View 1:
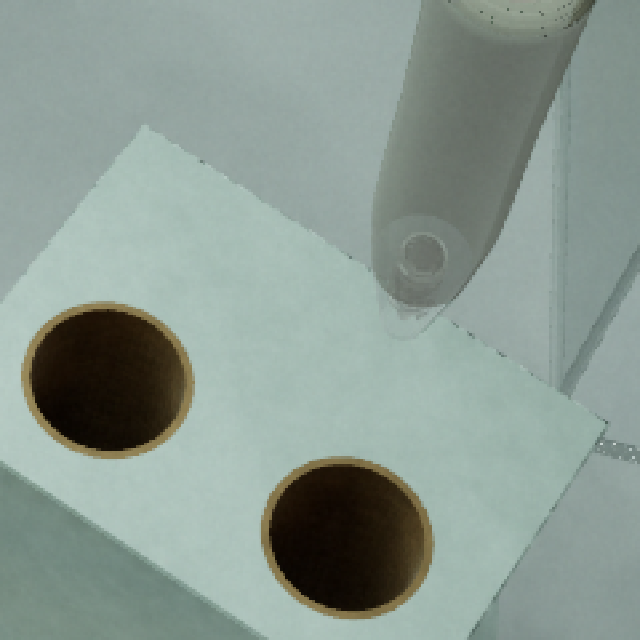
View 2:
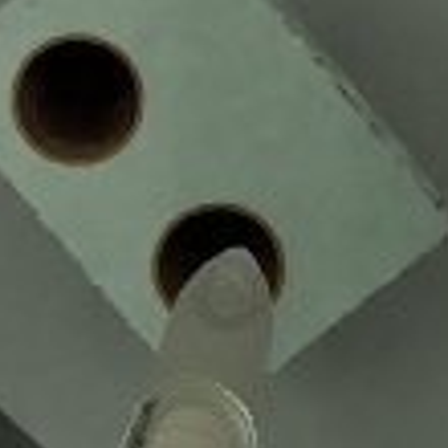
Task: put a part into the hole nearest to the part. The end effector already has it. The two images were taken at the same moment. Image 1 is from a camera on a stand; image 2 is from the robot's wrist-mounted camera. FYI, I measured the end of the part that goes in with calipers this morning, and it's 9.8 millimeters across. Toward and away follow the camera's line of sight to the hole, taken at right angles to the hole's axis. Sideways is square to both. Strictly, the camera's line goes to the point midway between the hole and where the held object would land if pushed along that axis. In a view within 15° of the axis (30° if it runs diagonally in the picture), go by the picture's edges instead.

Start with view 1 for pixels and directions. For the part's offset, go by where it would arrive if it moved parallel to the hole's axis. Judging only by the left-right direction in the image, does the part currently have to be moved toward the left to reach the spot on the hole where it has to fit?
No

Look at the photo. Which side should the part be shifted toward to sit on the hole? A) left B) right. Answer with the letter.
B

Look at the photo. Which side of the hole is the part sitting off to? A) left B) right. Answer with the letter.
A

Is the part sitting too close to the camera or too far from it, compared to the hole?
Too far

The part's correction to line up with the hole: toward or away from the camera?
Toward

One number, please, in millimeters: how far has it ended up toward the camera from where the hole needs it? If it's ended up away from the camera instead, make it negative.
-6.0 mm

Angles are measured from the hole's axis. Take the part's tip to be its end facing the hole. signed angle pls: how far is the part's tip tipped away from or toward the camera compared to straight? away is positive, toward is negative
+5°

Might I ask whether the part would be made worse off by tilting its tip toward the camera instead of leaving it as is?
No

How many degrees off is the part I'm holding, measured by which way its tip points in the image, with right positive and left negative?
3°

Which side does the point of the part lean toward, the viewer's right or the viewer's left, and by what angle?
The viewer's right, 3°

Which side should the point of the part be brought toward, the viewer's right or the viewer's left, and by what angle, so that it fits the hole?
The viewer's left, 3°
